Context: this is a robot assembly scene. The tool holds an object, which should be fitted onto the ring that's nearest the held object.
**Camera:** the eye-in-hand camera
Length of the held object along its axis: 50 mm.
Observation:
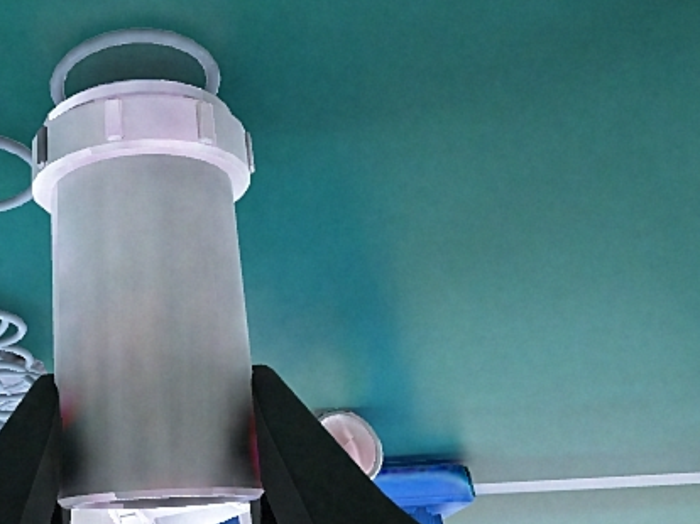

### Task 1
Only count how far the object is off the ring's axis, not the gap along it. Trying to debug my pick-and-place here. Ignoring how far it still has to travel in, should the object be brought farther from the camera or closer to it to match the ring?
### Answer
Closer
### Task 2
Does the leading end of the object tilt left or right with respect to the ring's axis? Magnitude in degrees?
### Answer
right, 0.5 degrees
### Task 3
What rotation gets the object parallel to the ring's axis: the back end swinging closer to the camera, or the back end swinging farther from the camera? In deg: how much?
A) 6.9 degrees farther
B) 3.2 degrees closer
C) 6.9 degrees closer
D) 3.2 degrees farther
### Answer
C
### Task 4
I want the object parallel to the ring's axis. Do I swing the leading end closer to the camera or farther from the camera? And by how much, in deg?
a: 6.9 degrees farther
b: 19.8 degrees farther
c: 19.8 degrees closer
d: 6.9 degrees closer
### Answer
a
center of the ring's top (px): [135, 91]
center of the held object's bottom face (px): [137, 125]
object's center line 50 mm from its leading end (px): [160, 499]
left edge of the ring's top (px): [50, 98]
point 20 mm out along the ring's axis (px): [144, 214]
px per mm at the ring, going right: 7.0
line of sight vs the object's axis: 62.4 degrees
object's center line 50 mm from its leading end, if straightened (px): [163, 492]
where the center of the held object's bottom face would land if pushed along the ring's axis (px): [135, 98]
